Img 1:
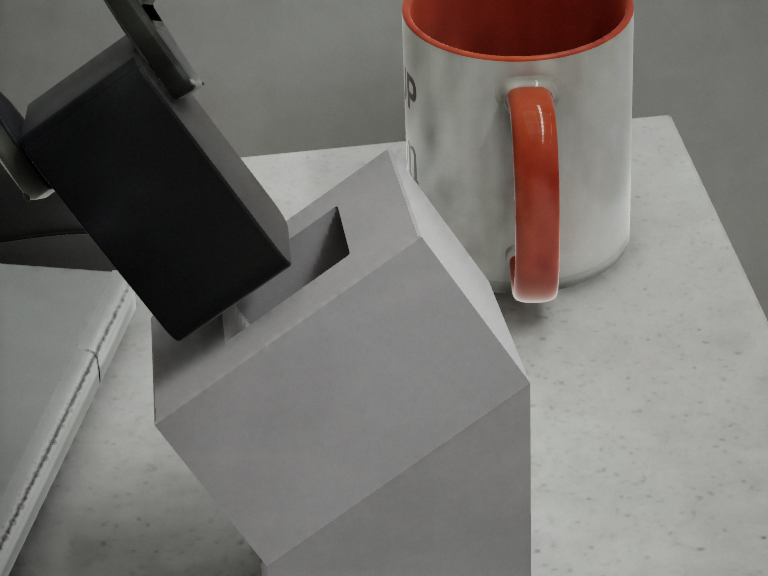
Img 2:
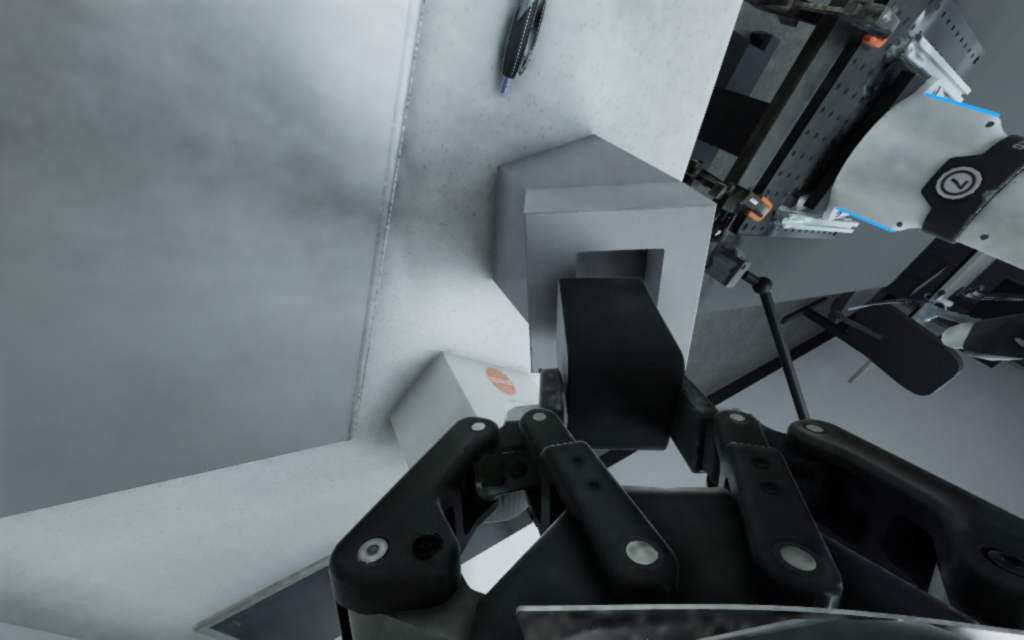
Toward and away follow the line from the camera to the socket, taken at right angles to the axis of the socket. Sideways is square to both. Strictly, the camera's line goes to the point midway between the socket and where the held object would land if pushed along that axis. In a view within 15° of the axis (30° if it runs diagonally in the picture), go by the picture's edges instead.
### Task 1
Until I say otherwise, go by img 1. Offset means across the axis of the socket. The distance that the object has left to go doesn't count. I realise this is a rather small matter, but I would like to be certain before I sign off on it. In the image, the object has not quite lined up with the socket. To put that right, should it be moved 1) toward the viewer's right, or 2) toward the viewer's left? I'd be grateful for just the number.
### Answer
1
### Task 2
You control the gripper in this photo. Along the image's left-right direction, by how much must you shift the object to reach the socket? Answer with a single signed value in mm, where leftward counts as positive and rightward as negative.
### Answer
-13.1 mm
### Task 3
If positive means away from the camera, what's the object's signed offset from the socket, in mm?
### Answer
-4.8 mm
